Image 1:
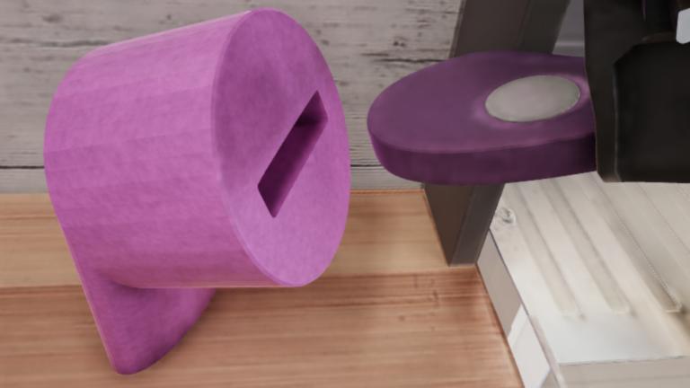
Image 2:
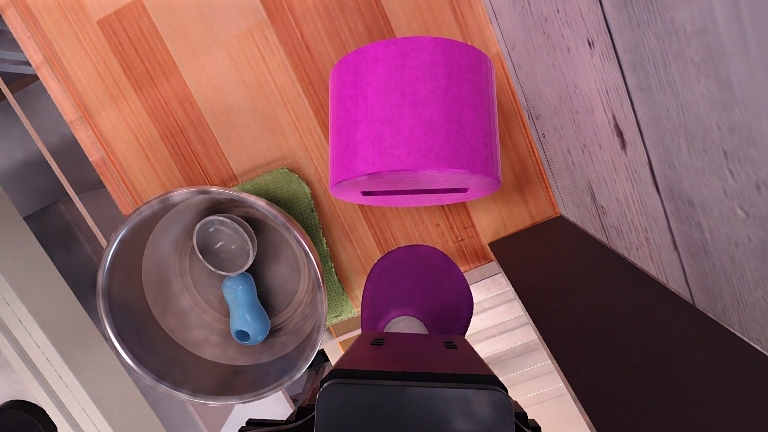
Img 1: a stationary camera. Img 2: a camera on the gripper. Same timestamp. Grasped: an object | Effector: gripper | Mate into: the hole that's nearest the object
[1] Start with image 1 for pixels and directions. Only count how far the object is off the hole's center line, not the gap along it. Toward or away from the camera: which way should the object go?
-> Away from the camera
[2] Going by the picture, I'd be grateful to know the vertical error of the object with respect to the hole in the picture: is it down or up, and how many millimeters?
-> Up, 4.0 mm
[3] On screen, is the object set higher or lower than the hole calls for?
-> higher
